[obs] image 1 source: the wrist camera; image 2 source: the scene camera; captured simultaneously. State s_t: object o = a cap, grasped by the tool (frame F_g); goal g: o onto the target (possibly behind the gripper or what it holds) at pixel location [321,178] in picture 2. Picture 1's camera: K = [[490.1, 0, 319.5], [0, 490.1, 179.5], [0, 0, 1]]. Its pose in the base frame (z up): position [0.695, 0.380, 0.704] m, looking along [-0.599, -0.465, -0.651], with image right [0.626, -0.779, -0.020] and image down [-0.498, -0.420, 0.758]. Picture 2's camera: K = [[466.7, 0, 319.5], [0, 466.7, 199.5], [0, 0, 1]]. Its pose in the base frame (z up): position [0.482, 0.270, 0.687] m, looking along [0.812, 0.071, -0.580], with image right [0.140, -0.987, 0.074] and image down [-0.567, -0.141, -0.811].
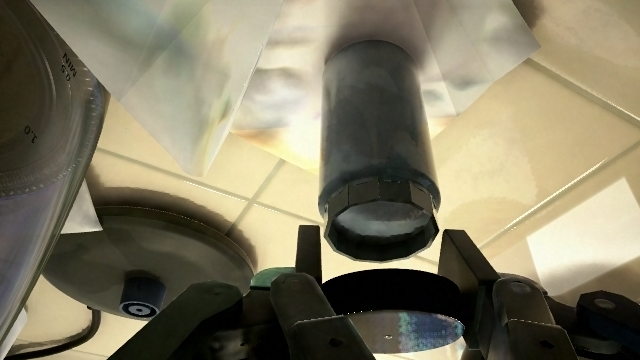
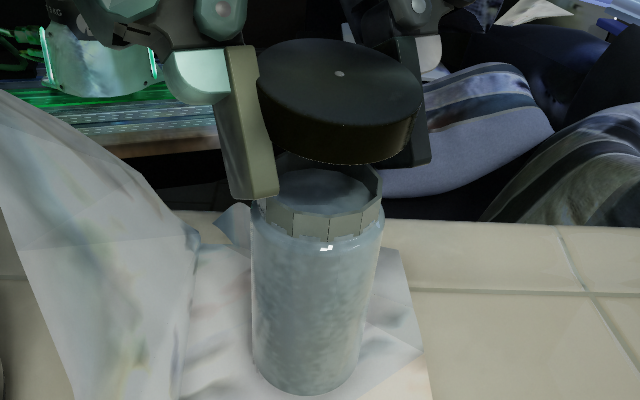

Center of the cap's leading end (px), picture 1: [385, 295]
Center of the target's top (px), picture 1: [381, 233]
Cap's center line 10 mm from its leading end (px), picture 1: [387, 328]
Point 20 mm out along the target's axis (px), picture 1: [385, 287]
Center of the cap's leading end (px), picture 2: [331, 115]
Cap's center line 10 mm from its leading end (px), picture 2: [337, 82]
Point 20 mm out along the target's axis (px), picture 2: [326, 118]
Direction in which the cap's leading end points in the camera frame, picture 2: [-0.15, 0.73, 0.66]
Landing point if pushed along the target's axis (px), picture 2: [325, 181]
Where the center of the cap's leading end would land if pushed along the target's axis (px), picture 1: [381, 236]
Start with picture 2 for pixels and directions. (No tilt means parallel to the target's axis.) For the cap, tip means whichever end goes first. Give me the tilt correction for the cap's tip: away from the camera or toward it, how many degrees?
Toward the camera, 6°
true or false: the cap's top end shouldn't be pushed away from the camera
false
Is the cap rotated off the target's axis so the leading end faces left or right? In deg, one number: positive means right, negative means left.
-5
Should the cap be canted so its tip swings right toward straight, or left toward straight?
Right
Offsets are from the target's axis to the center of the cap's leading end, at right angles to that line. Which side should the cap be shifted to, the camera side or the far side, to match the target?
The far side, 1 mm.
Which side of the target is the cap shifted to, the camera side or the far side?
The camera side, 1 mm.
